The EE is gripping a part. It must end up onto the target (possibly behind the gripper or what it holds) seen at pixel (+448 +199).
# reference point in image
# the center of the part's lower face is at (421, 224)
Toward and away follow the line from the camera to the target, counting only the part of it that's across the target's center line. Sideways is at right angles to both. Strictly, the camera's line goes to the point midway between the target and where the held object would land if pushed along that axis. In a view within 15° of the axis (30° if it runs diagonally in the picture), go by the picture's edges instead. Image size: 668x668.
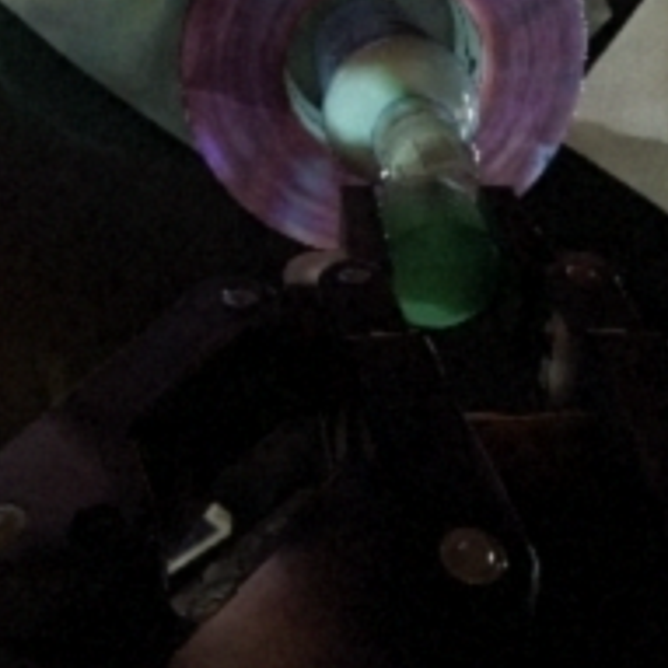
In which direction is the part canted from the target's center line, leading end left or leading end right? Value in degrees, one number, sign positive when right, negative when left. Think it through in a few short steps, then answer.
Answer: Leading end at (421, 224)
20 mm back along its center line: (437, 269)
If it were straight, that would be at (440, 268)
The difference has a component of 2.9 px left
At about 4.98 px/mm, that's 2.9 / 4.98 = 0.6 mm
Its rear end leans asin(0.6 / 20) = 2° that way, so its leading end points right
Answer: 2
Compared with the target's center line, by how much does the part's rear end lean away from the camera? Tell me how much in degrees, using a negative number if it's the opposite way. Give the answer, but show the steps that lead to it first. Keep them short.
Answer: If it were straight, the part would be seen about 28° from end-on
It's seen about 29° from end-on
Its rear end leans 29 - 28 = 1° away from the camera, so its leading end points toward the camera
Answer: 1
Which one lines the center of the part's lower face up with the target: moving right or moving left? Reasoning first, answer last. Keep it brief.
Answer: Leading end at (421, 224), target at (448, 199)
Gap along the axis ≈ 7.7 mm
Pushed straight on, it lands at (415, 210)
Its miss has a component of 34.6 px left
Scale that way ≈ 4.27 px/mm
Offset = 34.6 / 4.27 = 8.1 mm
Answer: Right
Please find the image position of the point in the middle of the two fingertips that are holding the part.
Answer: (422, 225)
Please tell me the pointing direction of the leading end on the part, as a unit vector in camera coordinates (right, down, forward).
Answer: [-0.06, -0.34, 0.94]
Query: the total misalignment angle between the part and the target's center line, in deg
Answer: 2°
